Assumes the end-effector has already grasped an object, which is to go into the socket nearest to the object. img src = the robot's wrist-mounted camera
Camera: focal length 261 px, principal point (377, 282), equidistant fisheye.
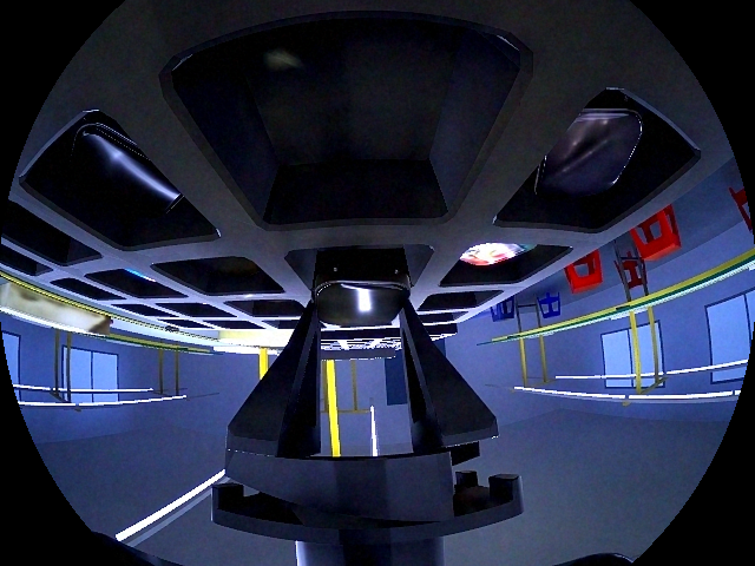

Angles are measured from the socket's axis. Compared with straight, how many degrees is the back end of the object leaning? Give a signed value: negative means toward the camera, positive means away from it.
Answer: -11°
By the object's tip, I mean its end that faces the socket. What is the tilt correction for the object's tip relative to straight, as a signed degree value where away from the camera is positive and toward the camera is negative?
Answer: -11°
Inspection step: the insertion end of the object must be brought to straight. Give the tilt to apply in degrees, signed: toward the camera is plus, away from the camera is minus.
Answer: 11°
